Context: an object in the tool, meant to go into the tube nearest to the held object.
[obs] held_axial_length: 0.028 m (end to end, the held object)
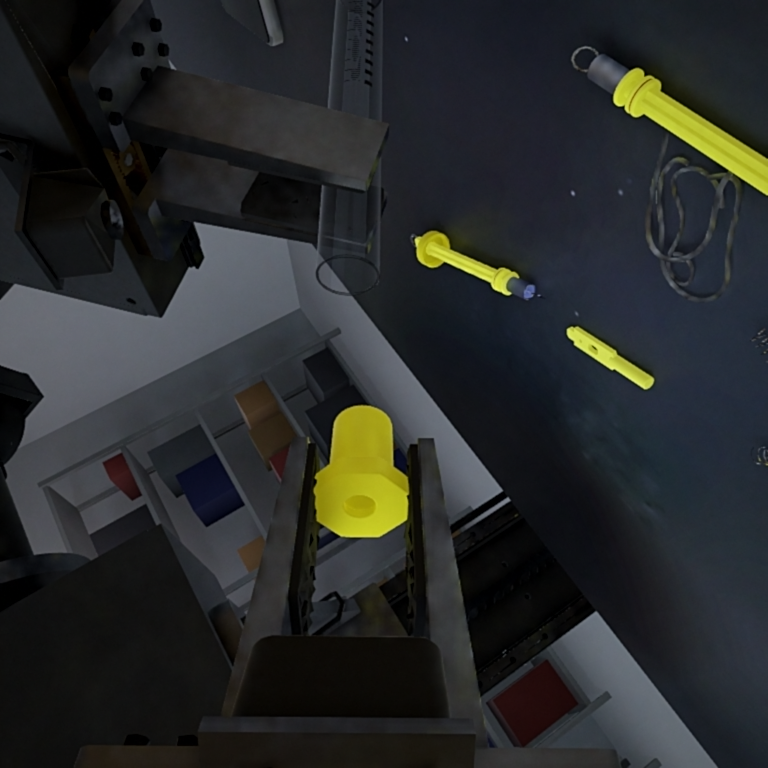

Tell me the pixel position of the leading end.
(363, 427)
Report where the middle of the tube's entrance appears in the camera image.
(347, 277)
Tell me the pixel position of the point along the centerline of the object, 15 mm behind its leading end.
(361, 466)
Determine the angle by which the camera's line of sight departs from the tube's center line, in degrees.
52.3
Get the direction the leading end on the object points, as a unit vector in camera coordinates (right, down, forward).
[0.00, -0.62, 0.79]
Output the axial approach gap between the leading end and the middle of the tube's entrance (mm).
43.6
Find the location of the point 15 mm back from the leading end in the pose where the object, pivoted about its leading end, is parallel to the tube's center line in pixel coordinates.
(361, 478)
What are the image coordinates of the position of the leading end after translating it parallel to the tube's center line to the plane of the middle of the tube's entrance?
(366, 297)
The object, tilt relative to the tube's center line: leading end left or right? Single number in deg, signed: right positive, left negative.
0.9
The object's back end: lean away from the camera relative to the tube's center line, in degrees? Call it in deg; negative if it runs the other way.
-23.6
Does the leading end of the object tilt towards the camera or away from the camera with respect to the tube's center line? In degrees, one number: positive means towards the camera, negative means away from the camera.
-23.6
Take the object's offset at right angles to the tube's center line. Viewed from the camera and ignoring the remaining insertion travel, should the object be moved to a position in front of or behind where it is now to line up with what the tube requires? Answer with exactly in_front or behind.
in_front
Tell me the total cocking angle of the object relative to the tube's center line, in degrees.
23.6
